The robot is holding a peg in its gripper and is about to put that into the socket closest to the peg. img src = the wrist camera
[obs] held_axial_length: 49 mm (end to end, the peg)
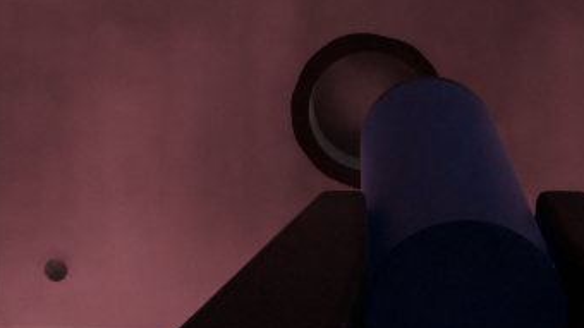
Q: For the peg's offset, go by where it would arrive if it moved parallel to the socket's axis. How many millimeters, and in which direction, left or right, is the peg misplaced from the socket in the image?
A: 7.7 mm, right
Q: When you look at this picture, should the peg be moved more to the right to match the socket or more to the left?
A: left
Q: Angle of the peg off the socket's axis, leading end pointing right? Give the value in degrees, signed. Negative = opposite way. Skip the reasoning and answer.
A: -2
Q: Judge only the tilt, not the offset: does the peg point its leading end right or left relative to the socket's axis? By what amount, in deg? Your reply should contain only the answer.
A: left, 2 degrees
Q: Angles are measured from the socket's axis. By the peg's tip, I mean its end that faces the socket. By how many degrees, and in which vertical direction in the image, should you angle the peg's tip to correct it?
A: 4° down
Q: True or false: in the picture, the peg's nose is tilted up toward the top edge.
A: True
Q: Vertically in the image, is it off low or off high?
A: High
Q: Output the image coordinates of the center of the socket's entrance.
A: (369, 112)
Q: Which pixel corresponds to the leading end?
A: (427, 140)
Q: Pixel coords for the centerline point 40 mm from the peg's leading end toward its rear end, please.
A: (454, 271)
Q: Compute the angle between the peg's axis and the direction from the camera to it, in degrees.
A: 16 degrees
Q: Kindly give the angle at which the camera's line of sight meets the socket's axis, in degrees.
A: 11 degrees
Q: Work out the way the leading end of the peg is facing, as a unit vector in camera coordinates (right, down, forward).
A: [0.01, -0.19, 0.98]
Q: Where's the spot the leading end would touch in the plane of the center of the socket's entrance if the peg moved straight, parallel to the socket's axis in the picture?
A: (425, 104)
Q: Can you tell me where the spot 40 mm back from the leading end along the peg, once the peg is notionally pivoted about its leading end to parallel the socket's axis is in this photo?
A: (434, 239)
